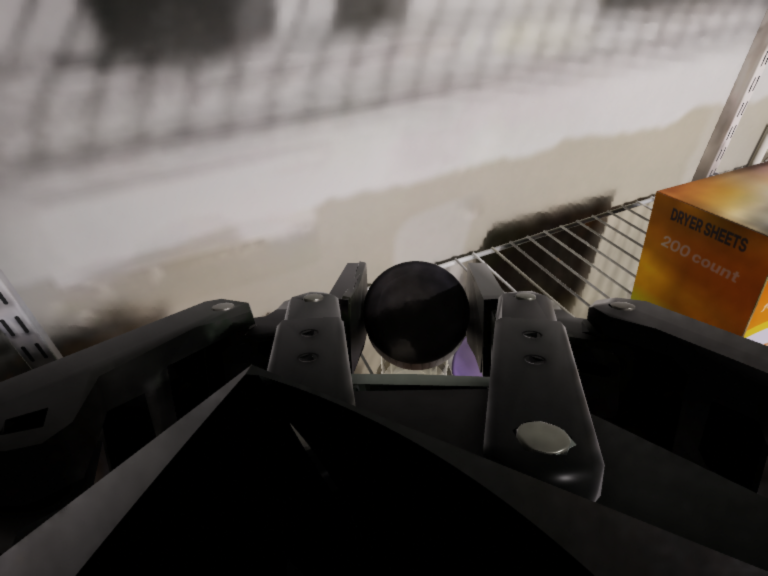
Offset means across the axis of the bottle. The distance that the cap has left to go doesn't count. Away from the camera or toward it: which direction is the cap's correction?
Away from the camera.
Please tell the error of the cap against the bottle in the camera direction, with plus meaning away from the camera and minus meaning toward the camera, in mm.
-13.3 mm
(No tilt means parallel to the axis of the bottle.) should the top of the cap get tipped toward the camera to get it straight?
no
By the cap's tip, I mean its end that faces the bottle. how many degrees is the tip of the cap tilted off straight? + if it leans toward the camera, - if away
-31.5°
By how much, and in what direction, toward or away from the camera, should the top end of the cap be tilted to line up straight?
31.5° away from the camera
